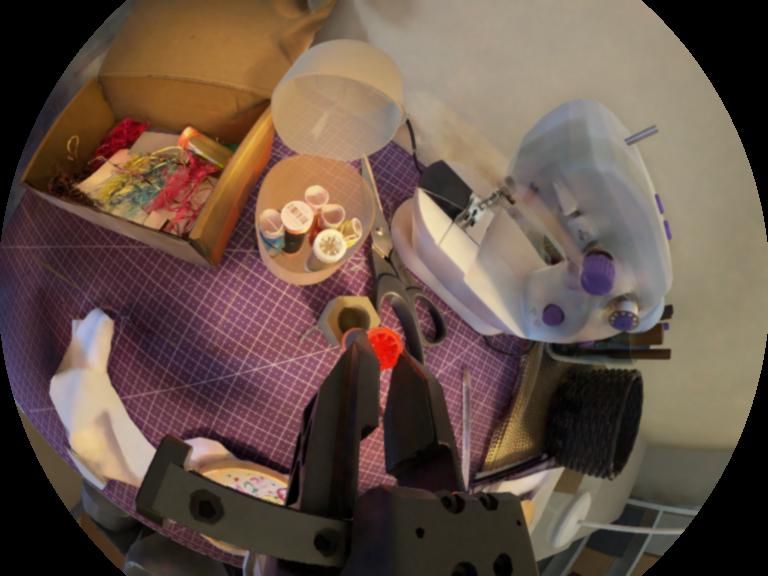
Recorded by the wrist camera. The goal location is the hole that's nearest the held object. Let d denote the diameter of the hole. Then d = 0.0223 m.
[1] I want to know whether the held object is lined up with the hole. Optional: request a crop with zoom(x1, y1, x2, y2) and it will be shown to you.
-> zoom(310, 300, 430, 420)
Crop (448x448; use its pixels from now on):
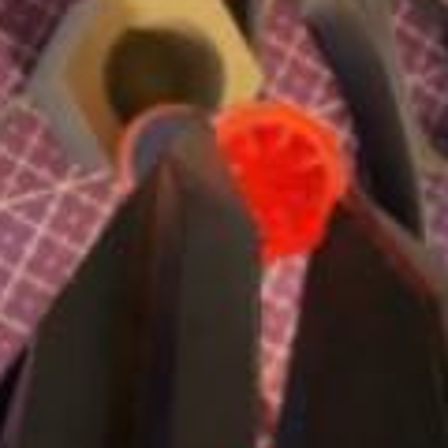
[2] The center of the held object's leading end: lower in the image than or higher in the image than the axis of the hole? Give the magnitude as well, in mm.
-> Lower, 13.9 mm
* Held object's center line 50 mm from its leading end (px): (257, 178)
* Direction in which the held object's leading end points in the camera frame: [-0.30, 0.15, 0.94]
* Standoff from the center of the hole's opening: 5.1 mm
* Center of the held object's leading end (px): (172, 160)
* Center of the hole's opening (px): (165, 78)
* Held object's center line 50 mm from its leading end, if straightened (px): (297, 175)
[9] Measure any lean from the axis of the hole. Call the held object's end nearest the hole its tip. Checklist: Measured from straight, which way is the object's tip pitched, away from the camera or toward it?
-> The tip is pitched 6° away from the camera.
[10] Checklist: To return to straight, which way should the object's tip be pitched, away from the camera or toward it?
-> The tip should be pitched 6° toward the camera.
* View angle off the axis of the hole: 17 degrees
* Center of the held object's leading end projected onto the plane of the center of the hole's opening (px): (163, 158)
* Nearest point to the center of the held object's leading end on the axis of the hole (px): (174, 77)
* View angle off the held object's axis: 12 degrees
